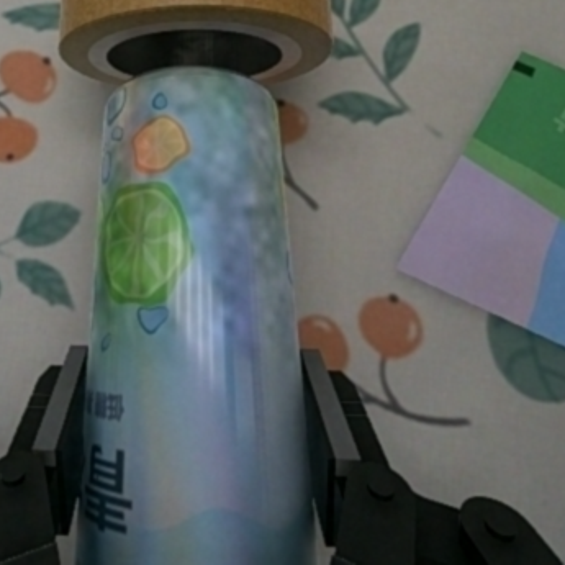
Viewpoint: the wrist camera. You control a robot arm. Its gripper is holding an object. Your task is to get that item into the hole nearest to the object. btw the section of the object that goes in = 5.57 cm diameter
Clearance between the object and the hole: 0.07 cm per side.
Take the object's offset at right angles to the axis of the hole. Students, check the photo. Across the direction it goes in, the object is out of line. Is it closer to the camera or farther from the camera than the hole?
Farther
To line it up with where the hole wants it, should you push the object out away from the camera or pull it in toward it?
Pull in
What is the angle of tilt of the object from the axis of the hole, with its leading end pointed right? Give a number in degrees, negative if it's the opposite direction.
-0.3
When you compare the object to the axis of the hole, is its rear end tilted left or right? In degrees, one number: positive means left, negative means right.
-0.3
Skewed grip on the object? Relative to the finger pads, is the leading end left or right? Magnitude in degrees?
0.4 degrees right
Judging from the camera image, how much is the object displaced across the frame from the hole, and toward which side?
1.2 mm toward the left
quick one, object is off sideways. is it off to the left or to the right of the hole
to the left
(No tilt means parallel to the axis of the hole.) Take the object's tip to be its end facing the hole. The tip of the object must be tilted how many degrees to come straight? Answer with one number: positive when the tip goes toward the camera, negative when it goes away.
+11.8°
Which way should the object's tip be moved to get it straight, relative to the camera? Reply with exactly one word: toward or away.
toward
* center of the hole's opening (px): (193, 60)
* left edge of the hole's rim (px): (107, 61)
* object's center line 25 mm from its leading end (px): (190, 172)
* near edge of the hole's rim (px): (193, 29)
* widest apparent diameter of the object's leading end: 154 px
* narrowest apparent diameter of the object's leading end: 66 px
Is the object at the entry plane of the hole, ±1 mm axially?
no
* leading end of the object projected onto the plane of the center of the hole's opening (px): (189, 64)
